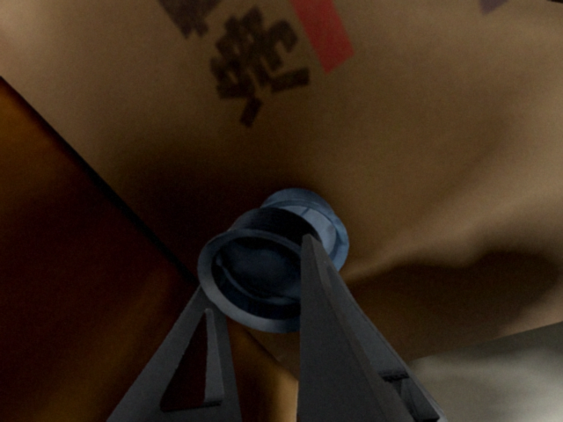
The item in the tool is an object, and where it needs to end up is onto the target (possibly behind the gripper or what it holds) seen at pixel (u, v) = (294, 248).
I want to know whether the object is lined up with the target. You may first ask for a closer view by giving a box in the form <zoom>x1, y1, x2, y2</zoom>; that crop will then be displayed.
<zoom>160, 110, 400, 350</zoom>
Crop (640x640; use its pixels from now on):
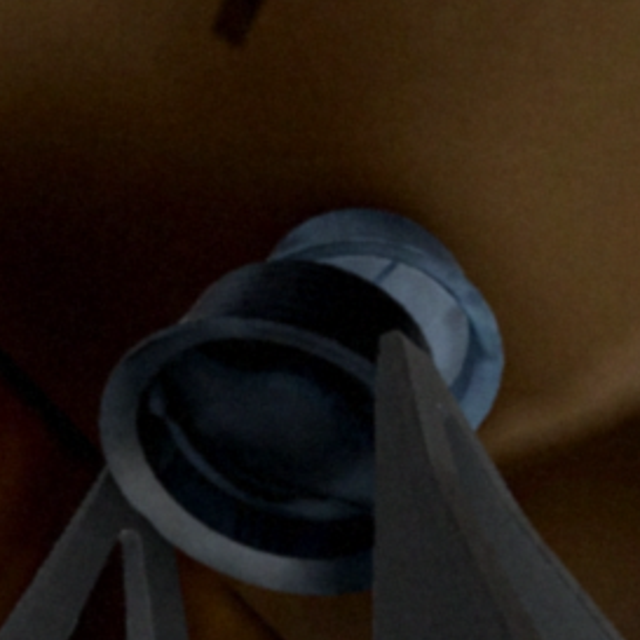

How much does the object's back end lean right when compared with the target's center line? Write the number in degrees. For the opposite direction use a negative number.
-7

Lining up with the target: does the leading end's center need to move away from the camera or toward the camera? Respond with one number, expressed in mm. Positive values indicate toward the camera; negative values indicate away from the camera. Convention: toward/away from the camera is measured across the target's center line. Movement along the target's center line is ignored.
-1.2

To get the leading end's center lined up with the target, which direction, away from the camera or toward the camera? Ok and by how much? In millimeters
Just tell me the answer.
away, 1.2 mm

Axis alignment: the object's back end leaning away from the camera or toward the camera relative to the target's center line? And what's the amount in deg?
away, 4 degrees

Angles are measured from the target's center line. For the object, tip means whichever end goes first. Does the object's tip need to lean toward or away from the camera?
It needs to lean away from the camera.
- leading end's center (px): (309, 370)
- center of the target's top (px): (357, 369)
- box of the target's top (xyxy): [218, 238, 504, 476]
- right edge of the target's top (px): (500, 389)
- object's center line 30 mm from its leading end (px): (274, 455)
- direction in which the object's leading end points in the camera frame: [0.22, -0.46, 0.86]
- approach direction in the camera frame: [0.09, -0.43, 0.90]
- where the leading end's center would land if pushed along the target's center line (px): (311, 359)
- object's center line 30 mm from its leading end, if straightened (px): (292, 452)
